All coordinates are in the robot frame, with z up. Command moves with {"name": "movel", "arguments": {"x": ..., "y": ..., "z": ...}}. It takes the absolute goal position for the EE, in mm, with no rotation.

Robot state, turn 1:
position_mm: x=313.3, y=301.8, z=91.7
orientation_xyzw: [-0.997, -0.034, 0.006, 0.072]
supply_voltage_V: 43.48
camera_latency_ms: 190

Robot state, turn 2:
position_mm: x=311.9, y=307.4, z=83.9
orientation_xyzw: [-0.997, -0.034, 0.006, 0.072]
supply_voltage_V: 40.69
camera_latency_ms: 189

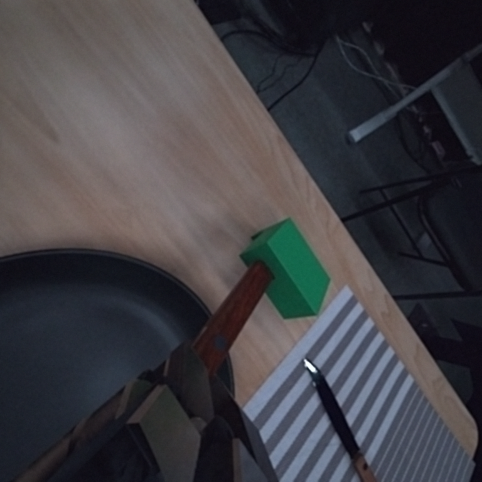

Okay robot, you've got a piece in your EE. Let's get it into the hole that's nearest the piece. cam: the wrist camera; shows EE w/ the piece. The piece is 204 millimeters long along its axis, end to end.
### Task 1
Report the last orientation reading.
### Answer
[-0.997, -0.034, 0.006, 0.072]
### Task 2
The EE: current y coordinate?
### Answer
307.4
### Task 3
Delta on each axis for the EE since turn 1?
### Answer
x=-1.4, y=5.6, z=-7.8
